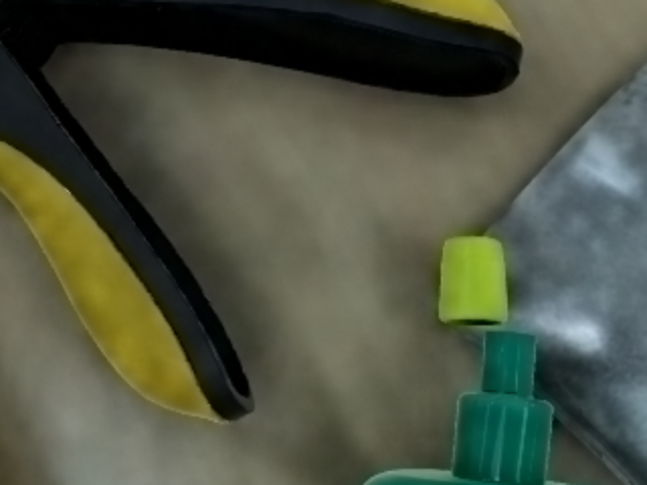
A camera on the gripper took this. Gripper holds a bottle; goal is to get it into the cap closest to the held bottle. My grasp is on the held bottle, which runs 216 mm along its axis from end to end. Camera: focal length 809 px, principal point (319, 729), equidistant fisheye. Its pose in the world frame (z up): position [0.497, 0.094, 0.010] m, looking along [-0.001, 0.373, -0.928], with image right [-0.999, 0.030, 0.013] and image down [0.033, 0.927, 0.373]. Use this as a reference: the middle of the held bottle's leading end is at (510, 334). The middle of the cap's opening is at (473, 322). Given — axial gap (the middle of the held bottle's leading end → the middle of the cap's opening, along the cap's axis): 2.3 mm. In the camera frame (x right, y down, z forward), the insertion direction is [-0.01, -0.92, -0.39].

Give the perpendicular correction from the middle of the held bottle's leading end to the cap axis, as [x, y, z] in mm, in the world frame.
[5.2, -0.2, -5.6]
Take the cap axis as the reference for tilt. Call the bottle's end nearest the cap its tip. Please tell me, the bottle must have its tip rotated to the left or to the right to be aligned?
To the left.
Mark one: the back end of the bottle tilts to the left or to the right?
left
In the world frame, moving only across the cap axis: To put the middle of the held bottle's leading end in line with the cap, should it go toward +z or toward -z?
-z
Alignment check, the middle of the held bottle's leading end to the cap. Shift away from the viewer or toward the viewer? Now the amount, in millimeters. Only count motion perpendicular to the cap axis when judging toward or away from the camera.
Unclear from this view: somewhere between 0 mm and 15 mm away. A closer look or another angle would help.
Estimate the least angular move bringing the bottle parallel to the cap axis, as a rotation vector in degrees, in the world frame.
[1, 0, 4]
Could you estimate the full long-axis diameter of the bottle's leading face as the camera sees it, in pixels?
52
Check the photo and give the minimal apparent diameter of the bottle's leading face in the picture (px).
5
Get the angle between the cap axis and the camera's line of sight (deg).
83.9
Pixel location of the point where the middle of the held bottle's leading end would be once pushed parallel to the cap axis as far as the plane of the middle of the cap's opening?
(510, 320)
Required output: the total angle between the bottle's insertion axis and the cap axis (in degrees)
3.7
